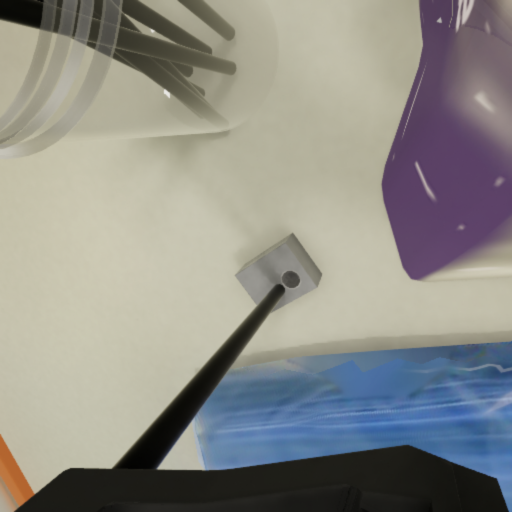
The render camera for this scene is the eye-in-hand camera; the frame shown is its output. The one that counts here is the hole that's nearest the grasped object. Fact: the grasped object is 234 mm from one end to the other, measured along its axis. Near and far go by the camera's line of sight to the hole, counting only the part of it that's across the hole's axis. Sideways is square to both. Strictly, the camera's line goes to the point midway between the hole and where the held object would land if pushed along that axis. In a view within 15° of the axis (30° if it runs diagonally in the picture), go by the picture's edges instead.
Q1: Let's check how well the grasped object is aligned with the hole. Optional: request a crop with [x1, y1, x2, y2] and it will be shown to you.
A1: [240, 230, 340, 330]
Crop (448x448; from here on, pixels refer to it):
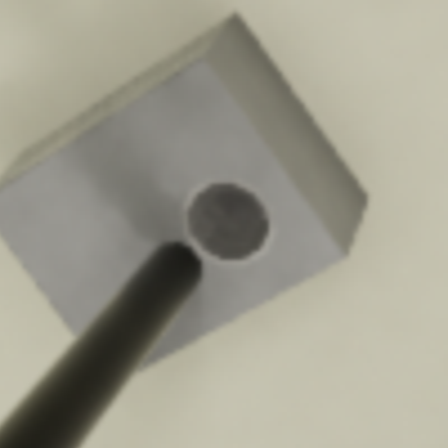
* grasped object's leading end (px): [175, 269]
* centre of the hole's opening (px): [228, 222]
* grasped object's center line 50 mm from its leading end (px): [89, 375]
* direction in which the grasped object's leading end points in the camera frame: [0.27, -0.17, 0.95]
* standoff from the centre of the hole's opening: 11.4 mm
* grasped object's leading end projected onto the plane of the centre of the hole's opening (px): [192, 239]
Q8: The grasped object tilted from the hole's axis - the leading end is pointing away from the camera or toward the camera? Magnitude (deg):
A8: away, 9 degrees
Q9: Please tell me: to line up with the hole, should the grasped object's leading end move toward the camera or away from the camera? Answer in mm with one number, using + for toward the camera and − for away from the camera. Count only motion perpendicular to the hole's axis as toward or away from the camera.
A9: 5.8
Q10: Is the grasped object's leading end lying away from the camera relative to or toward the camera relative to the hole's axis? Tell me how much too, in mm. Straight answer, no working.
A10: away, 5.8 mm
